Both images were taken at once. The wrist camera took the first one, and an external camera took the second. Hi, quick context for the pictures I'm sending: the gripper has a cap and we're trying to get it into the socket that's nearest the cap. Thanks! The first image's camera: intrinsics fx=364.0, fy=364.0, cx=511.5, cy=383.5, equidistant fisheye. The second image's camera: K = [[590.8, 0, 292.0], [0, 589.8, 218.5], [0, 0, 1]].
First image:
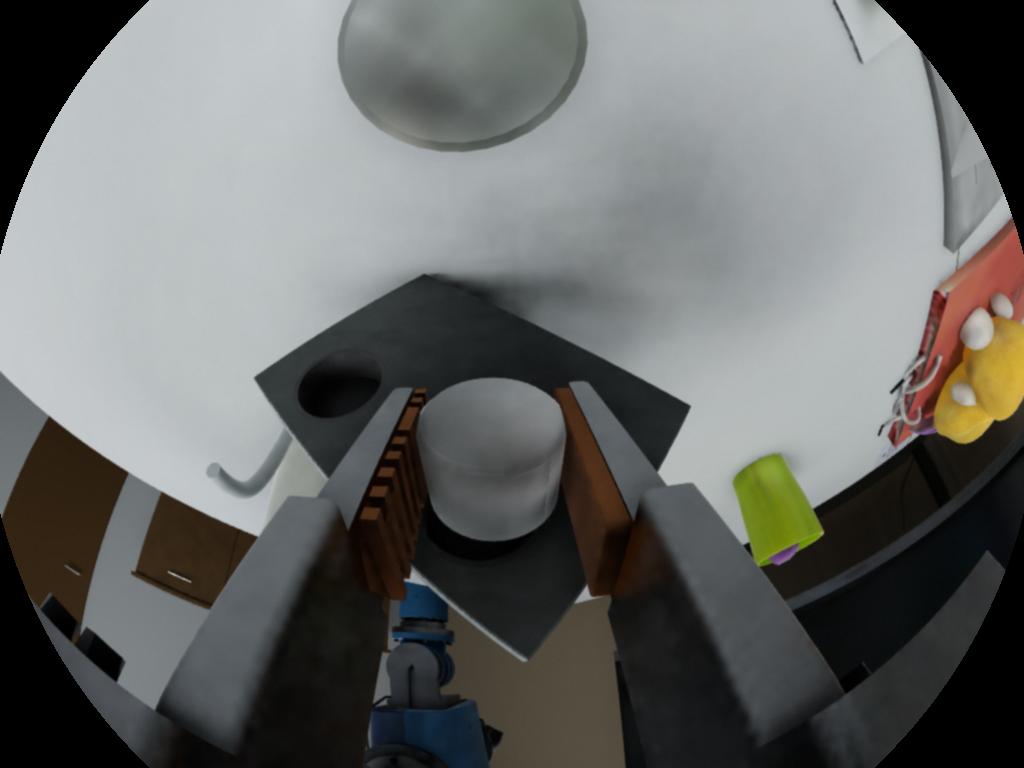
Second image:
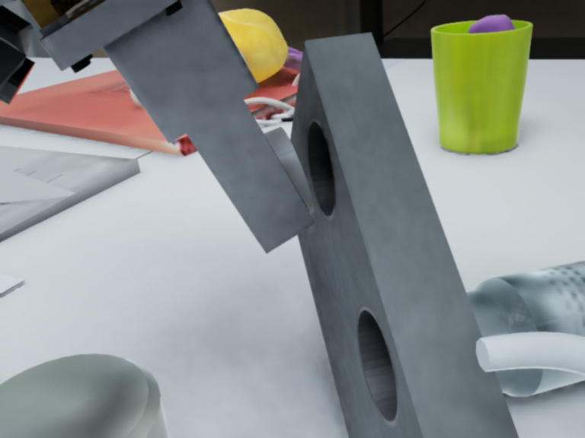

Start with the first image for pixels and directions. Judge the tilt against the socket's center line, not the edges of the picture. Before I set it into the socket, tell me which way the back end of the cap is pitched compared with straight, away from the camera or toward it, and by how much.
Away from the camera by 13°
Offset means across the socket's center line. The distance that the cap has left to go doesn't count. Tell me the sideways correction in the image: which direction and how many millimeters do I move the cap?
Left, 3.3 mm
